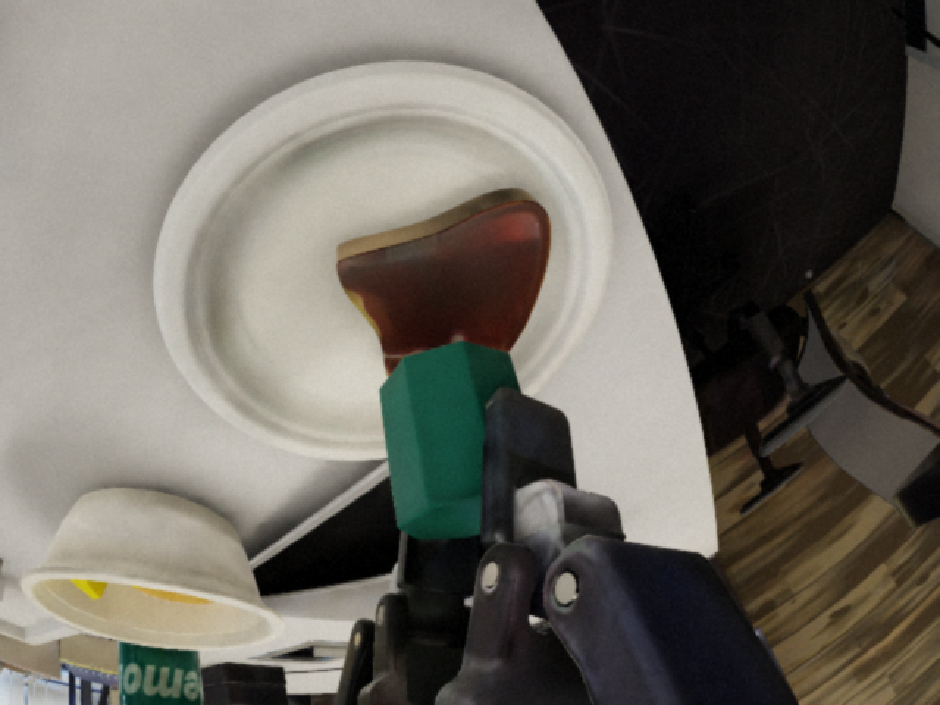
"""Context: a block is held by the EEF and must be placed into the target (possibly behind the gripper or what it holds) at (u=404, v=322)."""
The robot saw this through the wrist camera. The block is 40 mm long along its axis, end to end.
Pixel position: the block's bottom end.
x=448, y=384

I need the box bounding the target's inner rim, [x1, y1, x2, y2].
[191, 109, 592, 448]

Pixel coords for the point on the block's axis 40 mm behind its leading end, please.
x=478, y=517

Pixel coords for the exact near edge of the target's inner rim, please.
x=336, y=118

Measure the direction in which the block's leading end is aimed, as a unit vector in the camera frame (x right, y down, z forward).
[-0.21, -0.79, 0.58]

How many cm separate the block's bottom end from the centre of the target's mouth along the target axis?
2.3 cm

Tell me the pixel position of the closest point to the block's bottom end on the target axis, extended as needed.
x=420, y=374

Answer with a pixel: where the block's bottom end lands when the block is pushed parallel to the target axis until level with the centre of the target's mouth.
x=430, y=333

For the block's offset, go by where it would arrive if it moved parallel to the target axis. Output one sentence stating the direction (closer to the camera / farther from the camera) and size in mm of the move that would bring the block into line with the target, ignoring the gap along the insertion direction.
Move it 8 mm closer to the camera.

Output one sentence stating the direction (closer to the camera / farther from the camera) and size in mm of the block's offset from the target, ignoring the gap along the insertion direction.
The block is 8 mm farther from the camera.

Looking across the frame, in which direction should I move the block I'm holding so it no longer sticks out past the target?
To the left.

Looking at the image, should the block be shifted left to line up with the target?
Yes

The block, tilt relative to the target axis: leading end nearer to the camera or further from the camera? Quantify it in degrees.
Nearer, 8 deg

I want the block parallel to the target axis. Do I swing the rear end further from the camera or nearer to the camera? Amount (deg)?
Nearer, 8 deg

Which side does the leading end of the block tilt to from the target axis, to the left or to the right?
Right

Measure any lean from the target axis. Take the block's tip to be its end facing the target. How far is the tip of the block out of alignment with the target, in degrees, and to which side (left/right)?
6 degrees, right
